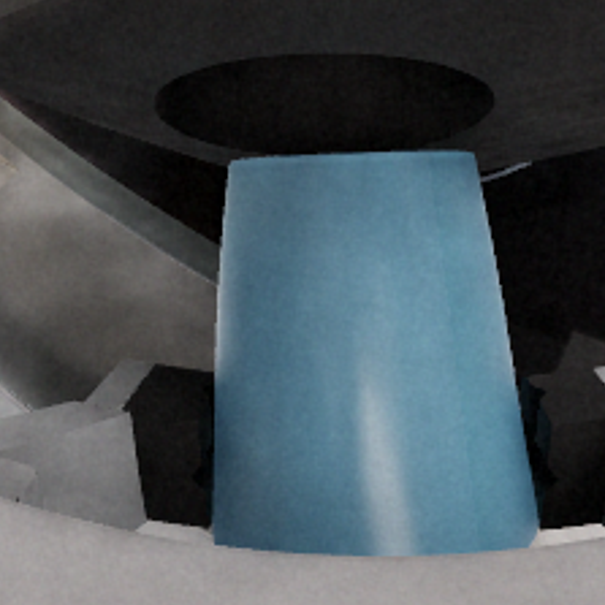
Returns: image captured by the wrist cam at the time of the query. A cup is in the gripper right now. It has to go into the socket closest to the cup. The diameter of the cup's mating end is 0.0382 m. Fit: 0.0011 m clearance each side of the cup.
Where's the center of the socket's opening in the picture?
[324, 117]
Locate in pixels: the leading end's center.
[351, 161]
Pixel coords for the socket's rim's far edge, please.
[328, 156]
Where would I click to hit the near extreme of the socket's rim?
[318, 53]
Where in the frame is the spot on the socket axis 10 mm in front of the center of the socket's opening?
[327, 199]
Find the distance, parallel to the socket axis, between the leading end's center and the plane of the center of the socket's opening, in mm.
3.4 mm
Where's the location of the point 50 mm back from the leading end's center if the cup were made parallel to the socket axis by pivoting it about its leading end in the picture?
[375, 537]
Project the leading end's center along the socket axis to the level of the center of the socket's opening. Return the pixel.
[350, 136]
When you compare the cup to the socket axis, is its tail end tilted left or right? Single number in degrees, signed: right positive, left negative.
0.3
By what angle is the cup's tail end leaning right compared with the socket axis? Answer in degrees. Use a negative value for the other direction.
0.3
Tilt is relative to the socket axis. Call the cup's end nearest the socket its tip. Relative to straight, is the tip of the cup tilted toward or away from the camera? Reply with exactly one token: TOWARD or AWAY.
TOWARD
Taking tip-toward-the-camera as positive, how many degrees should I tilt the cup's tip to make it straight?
-9.8 degrees
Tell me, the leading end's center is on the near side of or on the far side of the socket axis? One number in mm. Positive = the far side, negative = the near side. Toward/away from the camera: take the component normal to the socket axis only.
8.7
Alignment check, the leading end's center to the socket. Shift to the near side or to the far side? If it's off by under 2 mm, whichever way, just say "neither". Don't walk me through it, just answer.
Near side
